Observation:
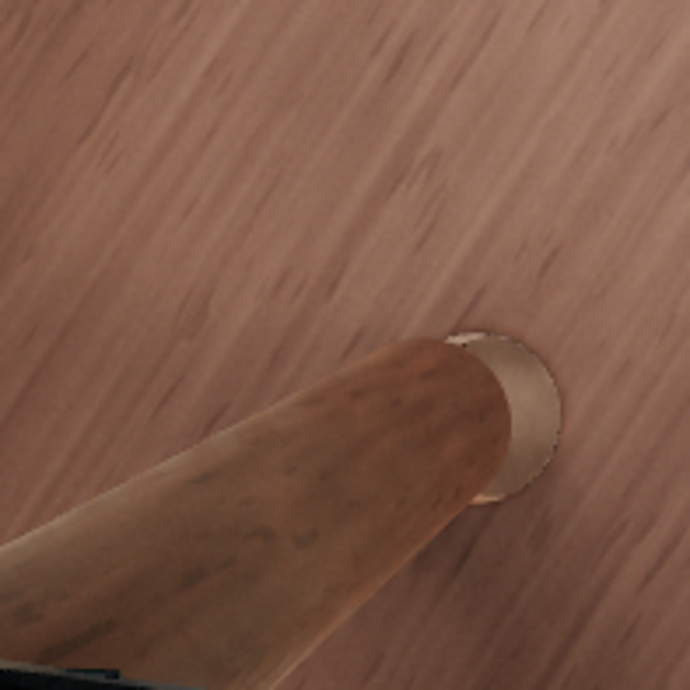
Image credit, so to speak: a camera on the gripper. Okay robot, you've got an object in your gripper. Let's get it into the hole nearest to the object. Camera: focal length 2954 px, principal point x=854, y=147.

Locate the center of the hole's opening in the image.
x=474, y=417
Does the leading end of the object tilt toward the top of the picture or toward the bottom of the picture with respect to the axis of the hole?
up
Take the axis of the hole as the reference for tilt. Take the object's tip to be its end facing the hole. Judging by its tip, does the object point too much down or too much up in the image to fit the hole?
up
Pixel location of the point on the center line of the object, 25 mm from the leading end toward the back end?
x=353, y=476
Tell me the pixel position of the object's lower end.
x=425, y=423
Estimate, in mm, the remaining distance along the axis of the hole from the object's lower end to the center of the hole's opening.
Unclear when looking along the axis: probably 11 to 34 mm. A side view would help.
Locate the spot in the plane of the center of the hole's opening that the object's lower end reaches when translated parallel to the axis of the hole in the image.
x=475, y=419
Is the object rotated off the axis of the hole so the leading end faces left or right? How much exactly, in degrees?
1 deg left
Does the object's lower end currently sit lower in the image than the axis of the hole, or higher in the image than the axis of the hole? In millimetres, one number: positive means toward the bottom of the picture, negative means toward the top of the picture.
0.1
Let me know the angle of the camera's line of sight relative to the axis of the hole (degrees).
10
